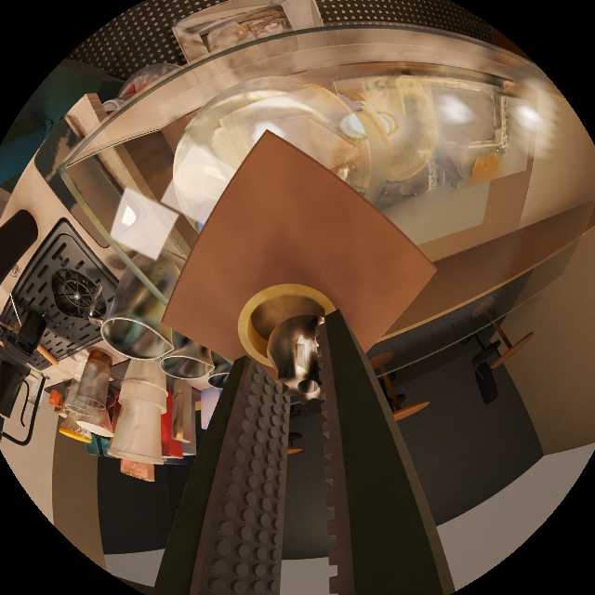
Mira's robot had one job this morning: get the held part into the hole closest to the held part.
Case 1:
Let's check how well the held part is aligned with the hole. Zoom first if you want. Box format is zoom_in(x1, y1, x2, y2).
zoom_in(210, 240, 420, 450)
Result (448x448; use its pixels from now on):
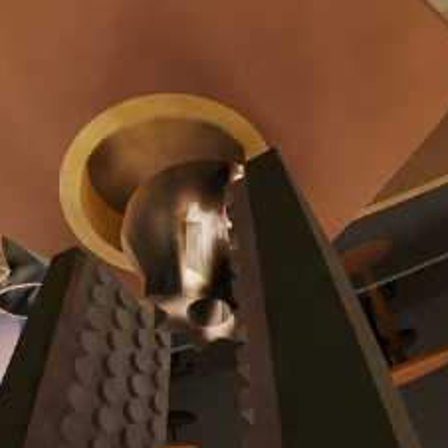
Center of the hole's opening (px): (168,195)
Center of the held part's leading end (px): (206,231)
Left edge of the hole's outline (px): (81,205)
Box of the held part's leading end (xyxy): [124, 159, 288, 289]
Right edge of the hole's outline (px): (256,183)
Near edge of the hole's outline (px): (156,114)
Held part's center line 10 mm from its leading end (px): (207,273)
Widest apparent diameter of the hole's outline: 178 px
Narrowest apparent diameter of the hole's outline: 147 px
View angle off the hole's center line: 34°
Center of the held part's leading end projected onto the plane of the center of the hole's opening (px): (203,216)
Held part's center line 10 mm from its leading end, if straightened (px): (213,272)
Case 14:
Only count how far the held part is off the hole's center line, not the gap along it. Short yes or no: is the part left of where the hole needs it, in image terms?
No
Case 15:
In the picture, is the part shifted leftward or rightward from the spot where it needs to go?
It's shifted rightward.
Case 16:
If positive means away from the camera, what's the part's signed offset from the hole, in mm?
+5.1 mm
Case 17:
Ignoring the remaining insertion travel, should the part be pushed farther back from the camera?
No.
